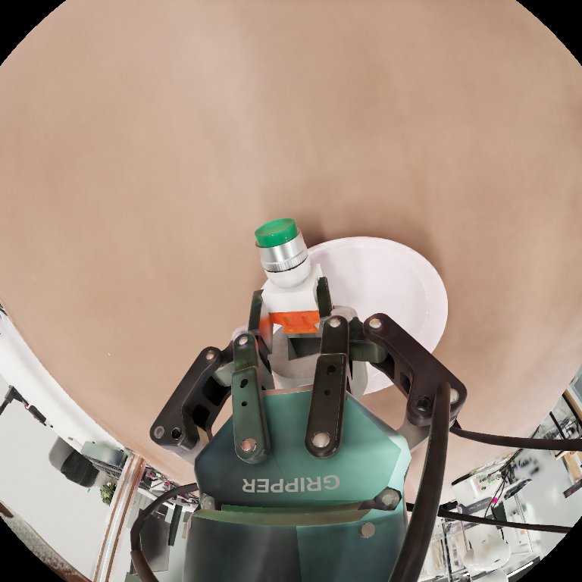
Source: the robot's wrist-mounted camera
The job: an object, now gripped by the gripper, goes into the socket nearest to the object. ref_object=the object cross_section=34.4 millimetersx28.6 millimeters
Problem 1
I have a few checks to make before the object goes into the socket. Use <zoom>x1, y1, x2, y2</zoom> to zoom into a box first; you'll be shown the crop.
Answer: <zoom>210, 190, 410, 390</zoom>
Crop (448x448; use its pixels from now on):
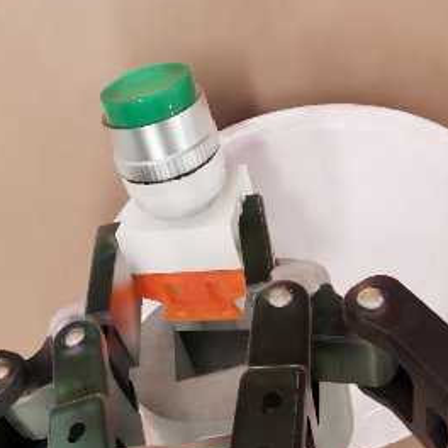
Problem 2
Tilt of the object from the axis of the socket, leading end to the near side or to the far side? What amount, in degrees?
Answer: 6 deg to the far side
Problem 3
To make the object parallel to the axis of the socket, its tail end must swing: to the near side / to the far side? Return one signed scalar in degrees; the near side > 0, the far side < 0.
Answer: -6
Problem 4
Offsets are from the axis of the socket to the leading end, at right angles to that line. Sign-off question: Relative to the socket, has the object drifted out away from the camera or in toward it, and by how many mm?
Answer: Out away from the camera, 4.8 mm
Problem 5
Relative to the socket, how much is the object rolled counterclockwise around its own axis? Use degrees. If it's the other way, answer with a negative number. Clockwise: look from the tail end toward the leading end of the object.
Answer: -18
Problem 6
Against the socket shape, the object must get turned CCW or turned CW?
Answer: CCW
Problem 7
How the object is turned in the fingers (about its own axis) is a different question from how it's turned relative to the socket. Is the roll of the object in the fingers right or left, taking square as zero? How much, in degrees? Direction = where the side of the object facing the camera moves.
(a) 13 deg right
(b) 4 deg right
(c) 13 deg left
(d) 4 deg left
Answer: c
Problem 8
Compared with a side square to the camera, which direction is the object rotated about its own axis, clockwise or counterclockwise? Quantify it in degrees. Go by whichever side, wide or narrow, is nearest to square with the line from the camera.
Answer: 24 deg clockwise
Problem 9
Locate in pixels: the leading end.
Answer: x=223, y=318
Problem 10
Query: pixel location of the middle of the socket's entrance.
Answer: x=227, y=336
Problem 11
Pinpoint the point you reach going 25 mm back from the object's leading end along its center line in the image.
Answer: x=204, y=260
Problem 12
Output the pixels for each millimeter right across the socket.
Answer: 3.2
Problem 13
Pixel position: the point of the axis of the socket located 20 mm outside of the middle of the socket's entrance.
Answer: x=210, y=287
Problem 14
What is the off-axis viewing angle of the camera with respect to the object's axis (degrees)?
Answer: 46
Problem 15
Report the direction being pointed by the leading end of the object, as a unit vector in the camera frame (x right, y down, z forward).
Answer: [0.27, 0.78, 0.56]
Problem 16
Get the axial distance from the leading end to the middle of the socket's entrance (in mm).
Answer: 3.5
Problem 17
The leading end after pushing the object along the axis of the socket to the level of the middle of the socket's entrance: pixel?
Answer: x=226, y=326
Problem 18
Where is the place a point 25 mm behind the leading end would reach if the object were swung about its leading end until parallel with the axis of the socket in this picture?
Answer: x=202, y=255
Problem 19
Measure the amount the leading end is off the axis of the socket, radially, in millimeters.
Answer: 4.9
